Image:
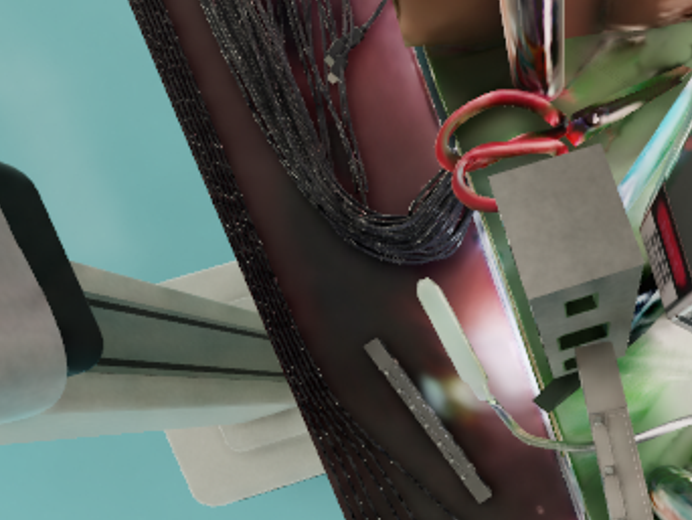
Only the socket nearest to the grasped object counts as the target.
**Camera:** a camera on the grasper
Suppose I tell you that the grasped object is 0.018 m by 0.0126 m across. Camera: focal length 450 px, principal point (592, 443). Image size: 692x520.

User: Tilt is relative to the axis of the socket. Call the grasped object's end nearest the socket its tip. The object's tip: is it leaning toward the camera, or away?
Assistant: away
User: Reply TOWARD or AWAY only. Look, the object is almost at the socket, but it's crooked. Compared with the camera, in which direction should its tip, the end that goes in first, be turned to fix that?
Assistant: TOWARD
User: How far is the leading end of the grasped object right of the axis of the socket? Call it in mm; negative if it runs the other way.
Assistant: 2.5
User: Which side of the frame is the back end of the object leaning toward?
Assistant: Left
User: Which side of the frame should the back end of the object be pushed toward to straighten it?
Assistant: Right
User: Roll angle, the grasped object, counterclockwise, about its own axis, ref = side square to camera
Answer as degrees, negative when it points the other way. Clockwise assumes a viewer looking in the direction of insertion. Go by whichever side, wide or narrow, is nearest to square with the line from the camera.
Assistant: -5
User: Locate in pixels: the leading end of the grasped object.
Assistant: (593, 348)
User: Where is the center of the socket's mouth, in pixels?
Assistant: (583, 336)
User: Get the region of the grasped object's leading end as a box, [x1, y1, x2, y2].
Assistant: [574, 339, 612, 357]
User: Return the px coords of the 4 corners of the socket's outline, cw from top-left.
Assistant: (558, 337), (607, 321), (606, 336), (561, 350)
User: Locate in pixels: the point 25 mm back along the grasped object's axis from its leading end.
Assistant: (604, 398)
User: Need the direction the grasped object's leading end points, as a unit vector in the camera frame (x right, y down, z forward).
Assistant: [-0.20, -0.96, 0.21]
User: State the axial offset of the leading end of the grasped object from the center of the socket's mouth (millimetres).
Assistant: 7.1
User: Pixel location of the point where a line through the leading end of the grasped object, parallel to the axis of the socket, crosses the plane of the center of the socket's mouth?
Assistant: (588, 335)
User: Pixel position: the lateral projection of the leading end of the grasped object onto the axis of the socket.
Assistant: (588, 350)
